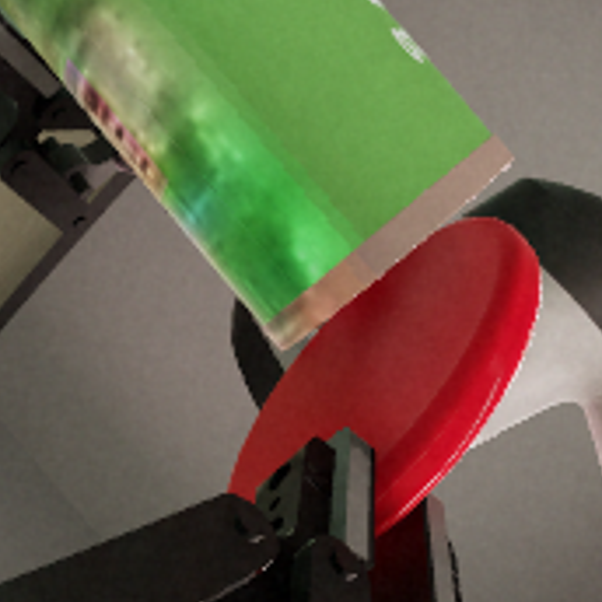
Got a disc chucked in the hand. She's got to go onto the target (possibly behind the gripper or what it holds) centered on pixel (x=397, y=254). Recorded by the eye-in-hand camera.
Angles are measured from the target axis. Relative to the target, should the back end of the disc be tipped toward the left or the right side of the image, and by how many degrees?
Toward the left side, 8.7 degrees
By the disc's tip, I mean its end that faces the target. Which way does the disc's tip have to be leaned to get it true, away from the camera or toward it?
Away
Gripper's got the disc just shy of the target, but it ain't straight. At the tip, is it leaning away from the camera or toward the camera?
Toward
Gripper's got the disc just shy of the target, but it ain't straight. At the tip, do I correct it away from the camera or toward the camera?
Away
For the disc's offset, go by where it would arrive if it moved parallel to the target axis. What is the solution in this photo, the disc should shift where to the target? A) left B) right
B
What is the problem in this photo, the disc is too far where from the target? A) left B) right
A
